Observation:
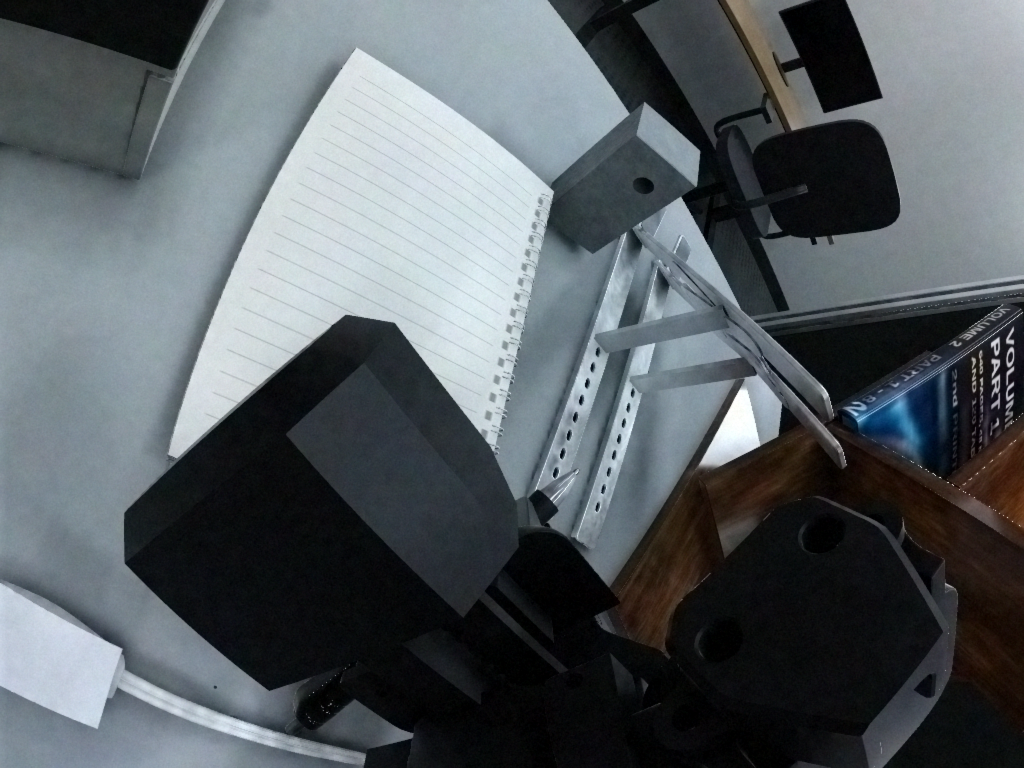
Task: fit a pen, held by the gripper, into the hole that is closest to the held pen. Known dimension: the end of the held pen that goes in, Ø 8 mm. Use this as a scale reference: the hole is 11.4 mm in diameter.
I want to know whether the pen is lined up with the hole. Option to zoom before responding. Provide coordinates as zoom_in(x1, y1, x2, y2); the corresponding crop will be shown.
zoom_in(320, 0, 870, 550)
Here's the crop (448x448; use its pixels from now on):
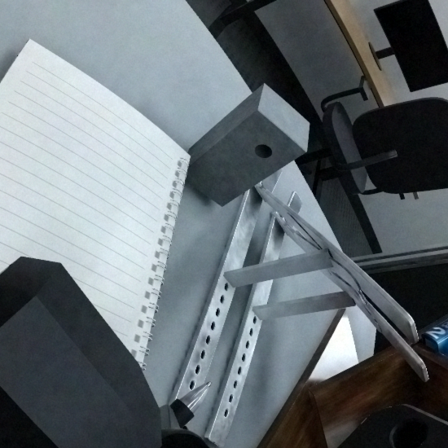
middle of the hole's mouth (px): (263, 151)
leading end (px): (211, 381)
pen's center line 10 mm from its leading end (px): (195, 397)
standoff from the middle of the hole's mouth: 154.0 mm

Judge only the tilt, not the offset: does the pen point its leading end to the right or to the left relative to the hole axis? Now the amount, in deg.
right, 28°

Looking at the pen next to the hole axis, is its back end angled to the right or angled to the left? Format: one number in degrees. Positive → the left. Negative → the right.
28
